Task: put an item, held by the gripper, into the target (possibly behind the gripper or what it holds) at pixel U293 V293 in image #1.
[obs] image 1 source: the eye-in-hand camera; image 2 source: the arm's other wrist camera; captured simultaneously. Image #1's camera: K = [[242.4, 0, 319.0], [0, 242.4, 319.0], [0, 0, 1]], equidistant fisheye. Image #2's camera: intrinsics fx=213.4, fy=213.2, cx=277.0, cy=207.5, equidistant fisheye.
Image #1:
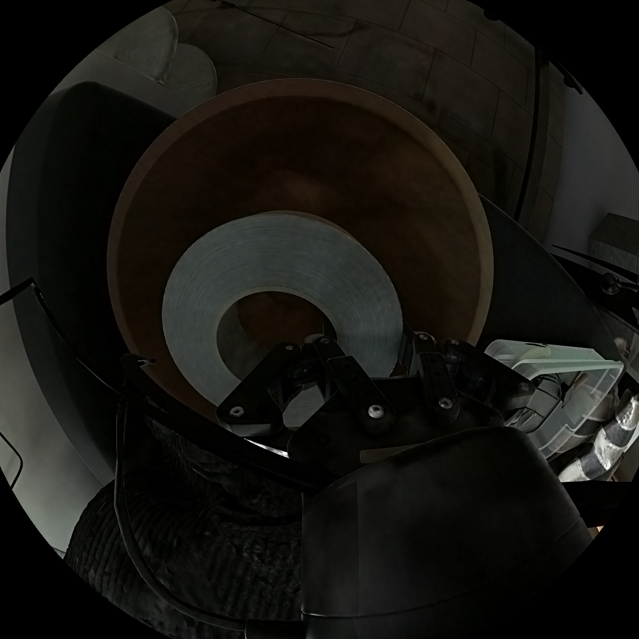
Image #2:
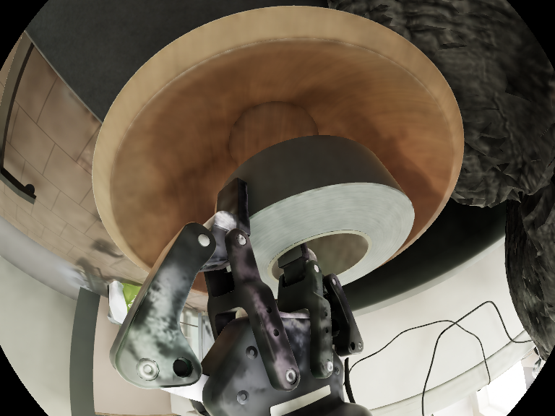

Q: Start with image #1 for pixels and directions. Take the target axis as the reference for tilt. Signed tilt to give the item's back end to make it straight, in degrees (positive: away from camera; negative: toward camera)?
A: -2°
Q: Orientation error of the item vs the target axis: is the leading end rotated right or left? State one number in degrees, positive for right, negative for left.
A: -1
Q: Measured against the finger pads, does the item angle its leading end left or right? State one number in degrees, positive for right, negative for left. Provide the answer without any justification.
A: 0
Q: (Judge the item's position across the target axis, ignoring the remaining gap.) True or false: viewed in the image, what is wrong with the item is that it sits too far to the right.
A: False
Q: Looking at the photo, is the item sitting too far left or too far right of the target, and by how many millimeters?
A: Too far left, 3.2 mm
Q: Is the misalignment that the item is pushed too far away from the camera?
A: Yes
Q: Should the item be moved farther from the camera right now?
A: No
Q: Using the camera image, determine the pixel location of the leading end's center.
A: (284, 313)
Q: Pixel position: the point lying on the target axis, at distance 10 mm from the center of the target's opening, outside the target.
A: (292, 297)
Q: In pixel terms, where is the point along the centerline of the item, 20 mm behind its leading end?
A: (281, 326)
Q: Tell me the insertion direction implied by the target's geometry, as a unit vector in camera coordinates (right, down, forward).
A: [-0.02, -0.44, 0.90]
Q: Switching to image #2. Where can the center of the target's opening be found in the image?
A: (289, 203)
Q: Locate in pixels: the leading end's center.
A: (306, 214)
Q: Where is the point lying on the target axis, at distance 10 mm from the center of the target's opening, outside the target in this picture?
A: (291, 211)
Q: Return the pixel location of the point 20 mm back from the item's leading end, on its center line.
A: (312, 233)
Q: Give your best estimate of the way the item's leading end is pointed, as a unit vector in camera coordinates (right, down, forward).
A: [-0.16, -0.73, 0.66]
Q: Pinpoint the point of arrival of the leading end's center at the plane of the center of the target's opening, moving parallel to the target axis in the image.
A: (301, 199)
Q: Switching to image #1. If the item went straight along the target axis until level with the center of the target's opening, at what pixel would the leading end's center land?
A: (286, 304)
